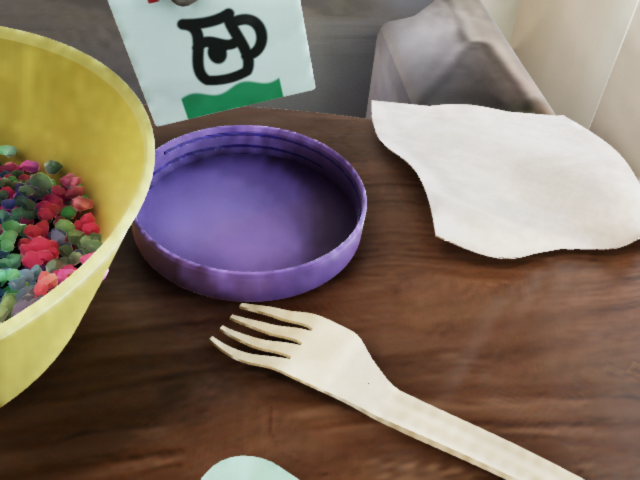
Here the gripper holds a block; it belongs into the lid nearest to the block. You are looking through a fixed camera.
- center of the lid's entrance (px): [249, 190]
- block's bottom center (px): [227, 67]
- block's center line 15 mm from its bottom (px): [216, 27]
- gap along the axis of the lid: 58 mm
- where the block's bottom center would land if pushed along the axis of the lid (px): [229, 201]
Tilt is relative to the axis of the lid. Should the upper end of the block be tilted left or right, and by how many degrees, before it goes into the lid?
Right, 13 degrees
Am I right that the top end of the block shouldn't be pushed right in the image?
No
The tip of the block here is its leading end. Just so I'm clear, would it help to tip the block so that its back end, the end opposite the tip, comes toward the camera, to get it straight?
No
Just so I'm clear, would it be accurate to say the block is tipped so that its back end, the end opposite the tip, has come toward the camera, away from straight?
Yes
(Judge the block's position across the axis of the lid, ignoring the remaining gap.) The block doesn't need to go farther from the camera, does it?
Yes, it does.
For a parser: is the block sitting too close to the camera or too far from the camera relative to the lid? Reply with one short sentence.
It is too close to the camera.
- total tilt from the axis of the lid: 13 degrees
